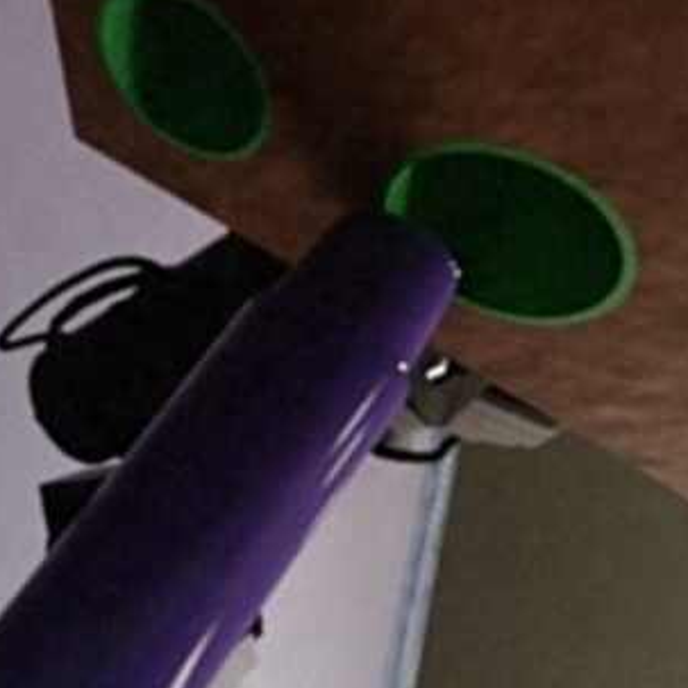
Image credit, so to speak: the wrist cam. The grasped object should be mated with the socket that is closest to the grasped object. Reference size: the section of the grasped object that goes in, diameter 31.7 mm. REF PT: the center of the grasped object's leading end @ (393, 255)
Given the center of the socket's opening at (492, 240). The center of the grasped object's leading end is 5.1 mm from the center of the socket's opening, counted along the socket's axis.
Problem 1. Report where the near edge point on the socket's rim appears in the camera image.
(551, 173)

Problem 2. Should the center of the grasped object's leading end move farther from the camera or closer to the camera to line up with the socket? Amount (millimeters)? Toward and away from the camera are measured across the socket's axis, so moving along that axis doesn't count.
9.7 mm closer

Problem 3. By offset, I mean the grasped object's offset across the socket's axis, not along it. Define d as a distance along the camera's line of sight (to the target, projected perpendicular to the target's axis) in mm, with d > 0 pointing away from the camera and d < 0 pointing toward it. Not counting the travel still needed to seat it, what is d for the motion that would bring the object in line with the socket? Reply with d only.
-9.7

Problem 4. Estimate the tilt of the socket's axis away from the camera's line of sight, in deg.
53.7

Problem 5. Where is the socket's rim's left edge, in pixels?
(391, 184)

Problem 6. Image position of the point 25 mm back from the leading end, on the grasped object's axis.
(316, 360)

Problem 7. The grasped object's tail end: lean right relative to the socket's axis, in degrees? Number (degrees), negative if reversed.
1.1

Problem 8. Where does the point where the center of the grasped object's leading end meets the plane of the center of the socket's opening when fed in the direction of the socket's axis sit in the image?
(409, 235)
